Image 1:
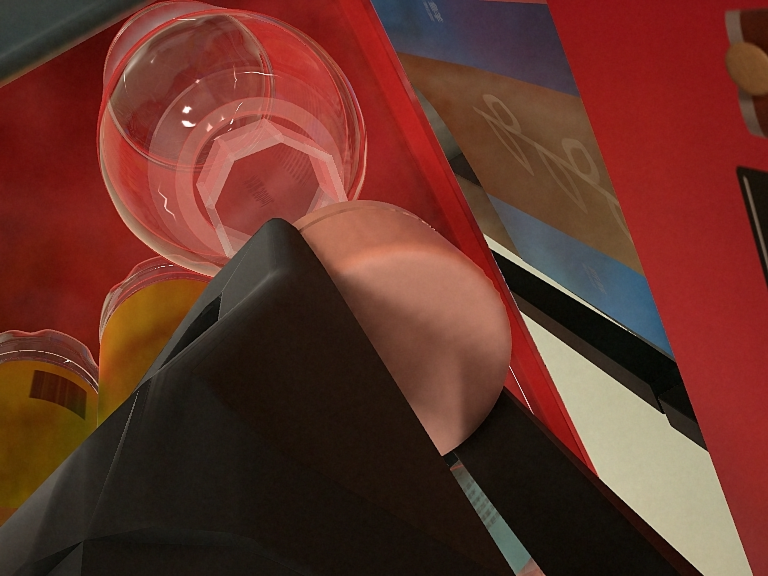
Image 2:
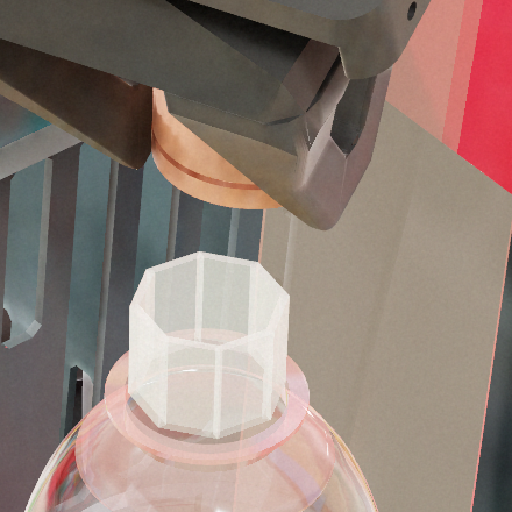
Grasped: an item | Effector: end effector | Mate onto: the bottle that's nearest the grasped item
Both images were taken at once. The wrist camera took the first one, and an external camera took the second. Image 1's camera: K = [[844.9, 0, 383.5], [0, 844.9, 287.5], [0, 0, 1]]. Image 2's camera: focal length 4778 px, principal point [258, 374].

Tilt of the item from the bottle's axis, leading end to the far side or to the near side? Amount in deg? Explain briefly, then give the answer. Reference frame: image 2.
If it were straight, the item would be seen about 53° from end-on
It's seen about 53° from end-on
Its tail end leans 53 - 53 = 0°
So: 0°
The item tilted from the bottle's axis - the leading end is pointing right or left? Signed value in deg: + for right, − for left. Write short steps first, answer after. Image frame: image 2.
Leading end at [252, 147]
10 mm back along its center line: [254, 92]
If it were straight, that would be at [254, 92]
The difference has a component of 0.6 px left
At about 6.89 px/mm, that's 0.6 / 6.89 = 0.1 mm
Its tail end leans asin(0.1 / 10) = 1° that way, so its leading end points right
So: 1
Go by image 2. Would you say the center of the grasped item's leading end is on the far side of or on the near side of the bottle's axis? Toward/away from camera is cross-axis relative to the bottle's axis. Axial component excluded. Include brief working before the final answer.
Image 2: leading end at [252, 147], bottle at [209, 301]
Image 1: leading end at [356, 306], bottle at [279, 206]
Let g be the gap along the axis, d the offset away from image 2's camera, and s the offset to the right in image 2
s ≈ 5.6 mm
In image 2 it looks 22.7 mm out along the axis: 0.78 g + 0.63 d = 22.7
In image 1 it looks 17.0 mm out along the axis: 0.29 g - 0.66 d + 0.69 s = 17.0
Solving: g = 33.3 mm, d = -5.3 mm
So: Near side
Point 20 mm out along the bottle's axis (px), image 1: [303, 238]
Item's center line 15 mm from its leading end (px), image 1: [387, 349]
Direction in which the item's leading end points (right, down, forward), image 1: [-0.28, -0.32, 0.91]
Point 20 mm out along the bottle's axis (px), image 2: [213, 196]
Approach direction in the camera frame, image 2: [-0.03, 0.77, 0.64]
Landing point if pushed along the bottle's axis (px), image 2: [246, 323]
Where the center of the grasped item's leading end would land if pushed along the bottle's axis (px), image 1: [305, 240]
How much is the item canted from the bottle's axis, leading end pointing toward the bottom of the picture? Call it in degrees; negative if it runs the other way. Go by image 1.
0
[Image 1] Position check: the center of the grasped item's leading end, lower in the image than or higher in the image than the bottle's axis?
Lower
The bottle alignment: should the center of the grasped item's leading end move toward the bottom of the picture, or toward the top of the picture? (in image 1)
Up
